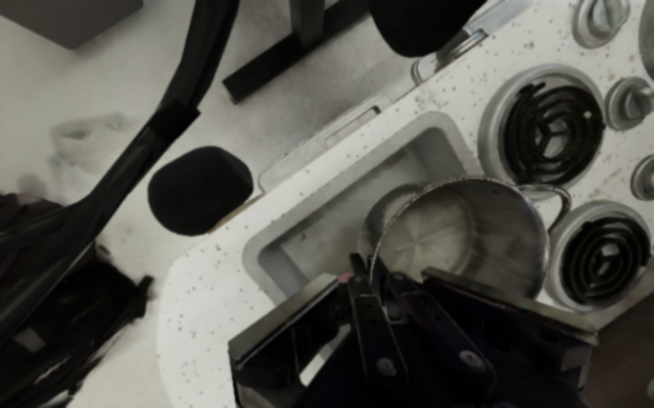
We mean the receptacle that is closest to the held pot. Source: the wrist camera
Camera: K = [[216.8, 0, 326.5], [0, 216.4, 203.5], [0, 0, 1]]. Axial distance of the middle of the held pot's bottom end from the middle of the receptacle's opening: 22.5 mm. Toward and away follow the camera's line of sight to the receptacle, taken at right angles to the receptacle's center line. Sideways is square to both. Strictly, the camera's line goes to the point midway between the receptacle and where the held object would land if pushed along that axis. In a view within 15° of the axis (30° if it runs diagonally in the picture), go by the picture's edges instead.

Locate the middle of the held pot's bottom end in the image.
[415, 242]
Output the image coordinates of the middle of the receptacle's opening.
[386, 250]
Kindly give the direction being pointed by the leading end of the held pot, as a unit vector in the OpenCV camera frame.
[-0.11, -0.17, 0.98]
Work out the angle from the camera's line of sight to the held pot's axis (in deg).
34.3
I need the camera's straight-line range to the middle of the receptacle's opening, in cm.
24.0 cm
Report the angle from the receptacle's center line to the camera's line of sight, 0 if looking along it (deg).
29.8
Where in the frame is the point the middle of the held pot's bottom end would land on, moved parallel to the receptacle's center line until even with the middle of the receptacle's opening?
[404, 234]
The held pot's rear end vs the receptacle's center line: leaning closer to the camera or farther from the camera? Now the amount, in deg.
0.5° farther
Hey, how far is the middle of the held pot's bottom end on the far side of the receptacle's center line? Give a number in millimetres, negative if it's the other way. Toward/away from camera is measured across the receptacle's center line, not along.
4.9
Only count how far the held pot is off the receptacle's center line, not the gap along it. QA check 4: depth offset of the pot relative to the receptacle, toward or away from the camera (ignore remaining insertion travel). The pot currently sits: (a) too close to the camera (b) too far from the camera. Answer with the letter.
b
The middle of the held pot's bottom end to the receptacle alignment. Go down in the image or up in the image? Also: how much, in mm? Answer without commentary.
24.2 mm down
